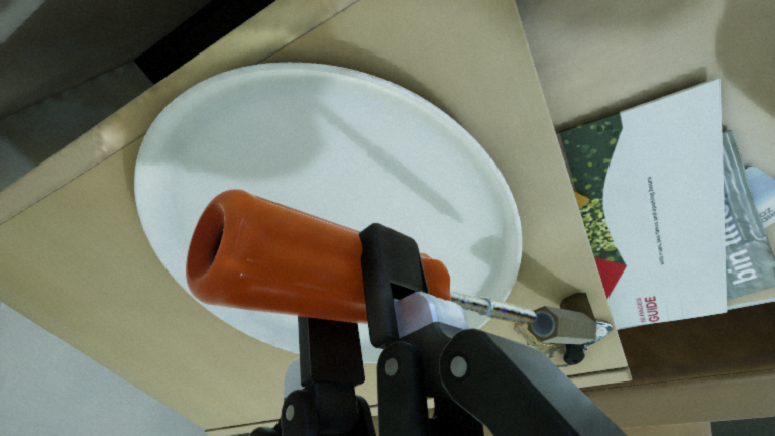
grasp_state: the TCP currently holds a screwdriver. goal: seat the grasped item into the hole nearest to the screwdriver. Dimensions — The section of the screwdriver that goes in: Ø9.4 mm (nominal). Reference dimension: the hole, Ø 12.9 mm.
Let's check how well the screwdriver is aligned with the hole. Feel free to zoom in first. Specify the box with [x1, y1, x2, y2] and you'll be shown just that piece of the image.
[480, 270, 590, 380]
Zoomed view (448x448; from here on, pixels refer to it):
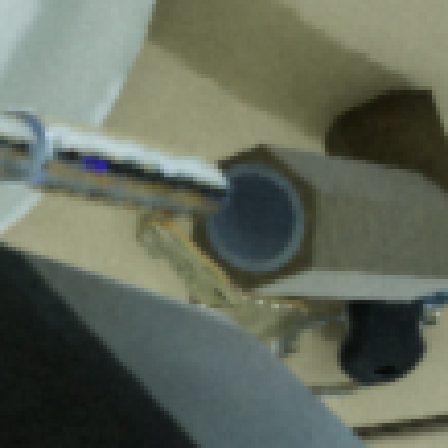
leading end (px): (228, 196)
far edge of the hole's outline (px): (212, 212)
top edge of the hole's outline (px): (254, 173)
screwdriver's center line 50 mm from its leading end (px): (48, 153)
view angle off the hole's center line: 26°
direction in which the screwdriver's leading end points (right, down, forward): [0.69, 0.28, 0.67]
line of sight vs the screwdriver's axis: 24°
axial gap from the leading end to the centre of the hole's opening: 16 mm
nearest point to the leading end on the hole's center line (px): (198, 210)
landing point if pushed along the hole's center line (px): (281, 203)
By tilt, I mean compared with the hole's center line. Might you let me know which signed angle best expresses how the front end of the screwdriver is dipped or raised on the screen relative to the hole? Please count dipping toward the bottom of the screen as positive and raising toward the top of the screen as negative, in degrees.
+2°
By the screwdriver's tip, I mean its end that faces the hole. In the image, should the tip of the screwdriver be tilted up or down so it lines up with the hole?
up
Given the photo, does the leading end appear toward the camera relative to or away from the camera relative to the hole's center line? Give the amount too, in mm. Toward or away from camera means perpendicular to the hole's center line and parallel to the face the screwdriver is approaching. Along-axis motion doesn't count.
toward, 4 mm
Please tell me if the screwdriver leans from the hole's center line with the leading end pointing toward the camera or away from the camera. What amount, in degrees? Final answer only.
away, 3°
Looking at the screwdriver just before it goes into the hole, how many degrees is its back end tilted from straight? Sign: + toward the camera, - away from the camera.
+3°
